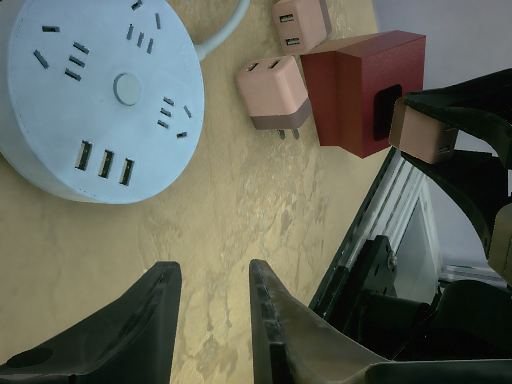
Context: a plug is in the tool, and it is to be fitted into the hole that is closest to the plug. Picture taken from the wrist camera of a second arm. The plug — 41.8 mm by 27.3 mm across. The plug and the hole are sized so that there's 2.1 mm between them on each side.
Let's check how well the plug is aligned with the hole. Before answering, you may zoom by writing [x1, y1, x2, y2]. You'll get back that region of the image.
[350, 70, 460, 180]
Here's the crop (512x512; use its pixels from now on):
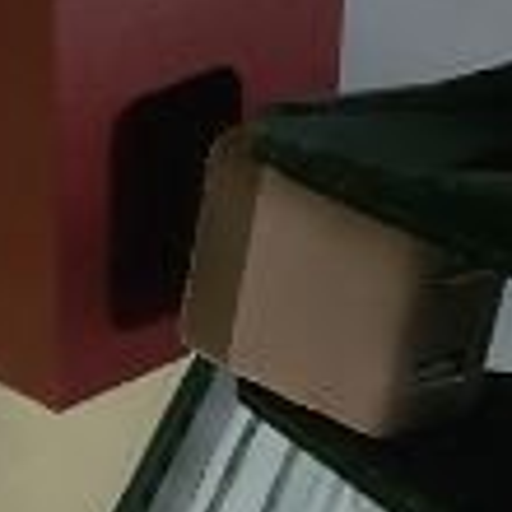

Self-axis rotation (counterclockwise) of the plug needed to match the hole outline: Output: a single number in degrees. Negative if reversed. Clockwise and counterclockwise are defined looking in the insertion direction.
9

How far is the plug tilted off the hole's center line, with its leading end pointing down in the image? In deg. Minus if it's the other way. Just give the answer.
-1

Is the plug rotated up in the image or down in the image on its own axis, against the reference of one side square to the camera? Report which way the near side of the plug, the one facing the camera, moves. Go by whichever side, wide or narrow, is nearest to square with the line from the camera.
down

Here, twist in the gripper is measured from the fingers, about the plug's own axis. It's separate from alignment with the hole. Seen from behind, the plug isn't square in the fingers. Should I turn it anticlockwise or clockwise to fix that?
anticlockwise

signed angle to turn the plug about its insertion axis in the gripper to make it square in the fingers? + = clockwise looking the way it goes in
-10°

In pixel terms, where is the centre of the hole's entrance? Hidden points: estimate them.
(175, 202)

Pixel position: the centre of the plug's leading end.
(179, 201)

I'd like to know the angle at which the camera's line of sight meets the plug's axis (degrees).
49 degrees

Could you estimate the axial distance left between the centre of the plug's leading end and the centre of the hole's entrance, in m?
0.0011 m

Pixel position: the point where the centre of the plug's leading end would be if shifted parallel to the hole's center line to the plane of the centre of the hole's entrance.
(174, 199)

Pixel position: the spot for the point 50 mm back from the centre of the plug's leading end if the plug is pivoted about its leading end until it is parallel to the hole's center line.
(398, 286)
